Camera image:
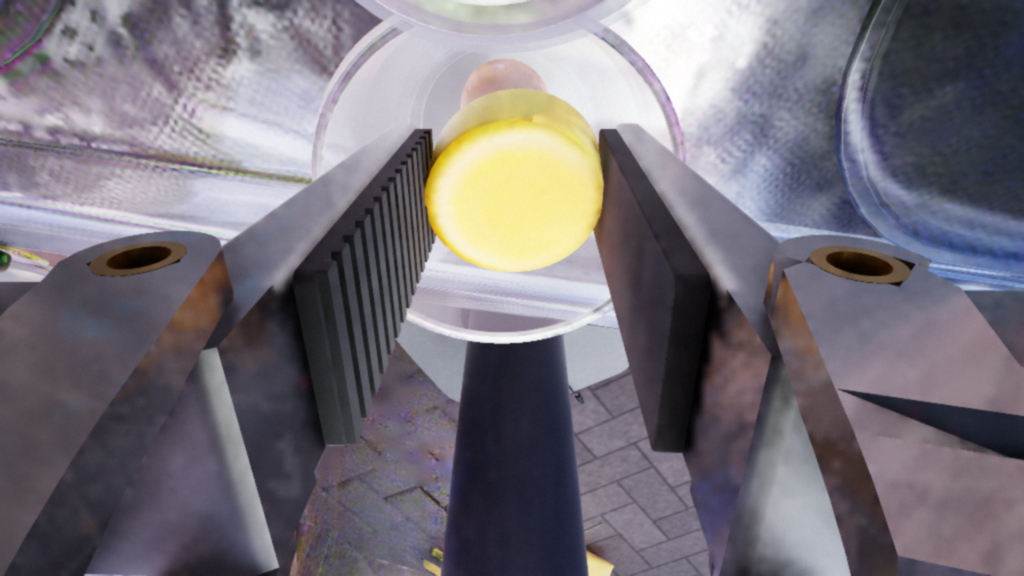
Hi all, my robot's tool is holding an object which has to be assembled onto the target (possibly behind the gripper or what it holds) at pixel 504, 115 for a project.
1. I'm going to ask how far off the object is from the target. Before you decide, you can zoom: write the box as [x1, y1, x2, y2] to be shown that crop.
[350, 40, 690, 380]
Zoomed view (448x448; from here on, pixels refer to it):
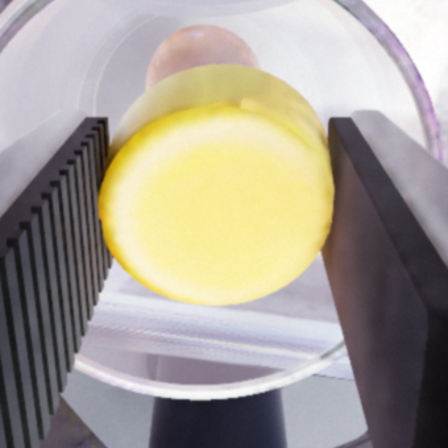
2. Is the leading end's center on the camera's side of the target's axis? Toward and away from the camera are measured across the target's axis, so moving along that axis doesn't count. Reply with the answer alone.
Yes
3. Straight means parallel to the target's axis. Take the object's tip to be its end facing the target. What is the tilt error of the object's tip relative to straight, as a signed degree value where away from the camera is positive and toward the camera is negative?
-7°
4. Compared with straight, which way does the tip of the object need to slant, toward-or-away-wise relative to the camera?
Away from the camera
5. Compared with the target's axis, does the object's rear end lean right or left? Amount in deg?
0 deg
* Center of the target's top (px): (202, 100)
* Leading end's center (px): (217, 166)
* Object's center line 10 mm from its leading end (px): (217, 202)
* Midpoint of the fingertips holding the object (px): (218, 188)
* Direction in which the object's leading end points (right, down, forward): [0.01, -0.66, 0.75]
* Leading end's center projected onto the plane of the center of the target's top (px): (218, 77)
